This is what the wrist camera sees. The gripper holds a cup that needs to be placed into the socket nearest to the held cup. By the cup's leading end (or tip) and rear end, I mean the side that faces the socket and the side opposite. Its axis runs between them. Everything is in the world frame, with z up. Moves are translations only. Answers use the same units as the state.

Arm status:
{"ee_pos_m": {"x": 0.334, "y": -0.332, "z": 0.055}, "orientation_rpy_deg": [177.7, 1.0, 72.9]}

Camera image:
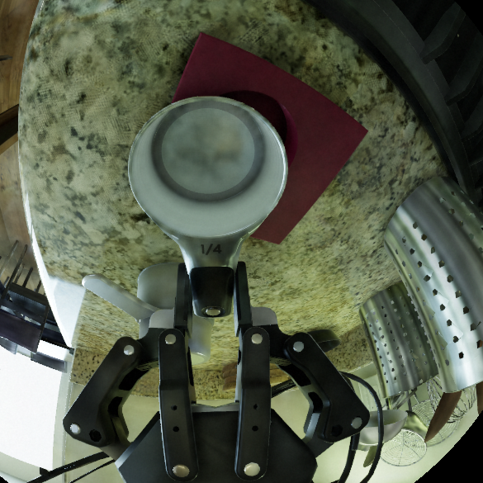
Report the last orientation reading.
[177.7, 1.0, 72.9]

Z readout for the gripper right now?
0.055 m
